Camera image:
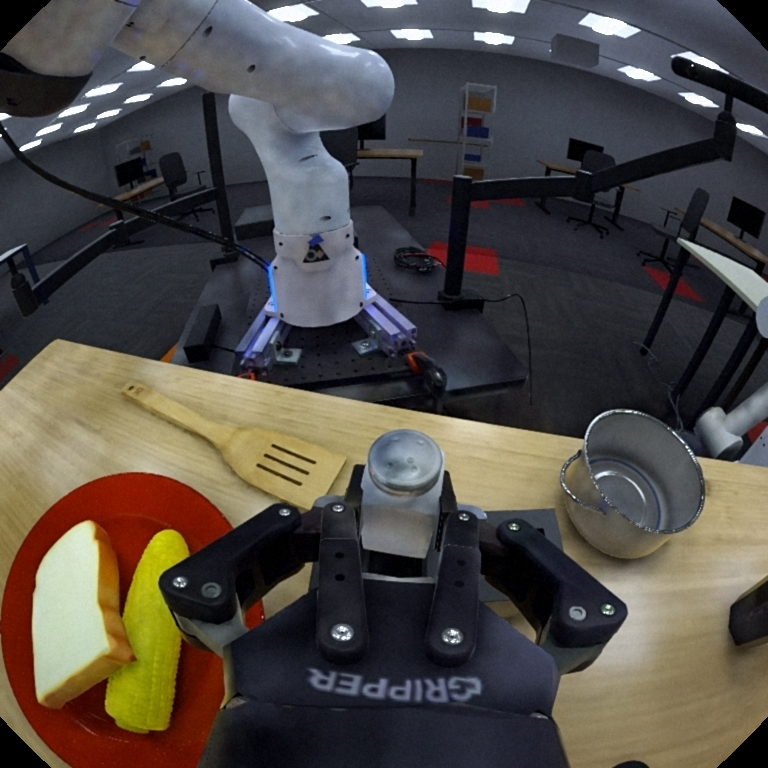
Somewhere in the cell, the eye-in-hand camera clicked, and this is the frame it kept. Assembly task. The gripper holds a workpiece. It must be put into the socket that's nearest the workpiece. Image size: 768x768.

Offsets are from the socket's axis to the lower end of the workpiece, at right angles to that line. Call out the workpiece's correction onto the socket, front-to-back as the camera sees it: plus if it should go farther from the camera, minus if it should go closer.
-17 mm
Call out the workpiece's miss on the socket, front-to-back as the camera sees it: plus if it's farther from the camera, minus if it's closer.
+17 mm
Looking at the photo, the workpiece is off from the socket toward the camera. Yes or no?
No
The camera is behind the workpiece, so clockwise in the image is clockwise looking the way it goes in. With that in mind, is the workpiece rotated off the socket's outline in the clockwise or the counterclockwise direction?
It's rotated off in the clockwise direction.
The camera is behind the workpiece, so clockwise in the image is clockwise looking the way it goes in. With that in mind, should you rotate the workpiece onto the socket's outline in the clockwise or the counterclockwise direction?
Rotate it in the counterclockwise direction.
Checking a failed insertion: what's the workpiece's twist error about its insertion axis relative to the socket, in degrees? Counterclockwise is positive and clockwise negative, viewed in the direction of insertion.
-7°
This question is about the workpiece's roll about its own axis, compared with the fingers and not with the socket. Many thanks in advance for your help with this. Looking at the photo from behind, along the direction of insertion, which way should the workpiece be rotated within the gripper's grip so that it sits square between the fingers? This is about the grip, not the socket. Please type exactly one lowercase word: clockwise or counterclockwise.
counterclockwise
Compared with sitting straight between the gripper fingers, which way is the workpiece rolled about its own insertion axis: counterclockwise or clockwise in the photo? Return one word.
clockwise
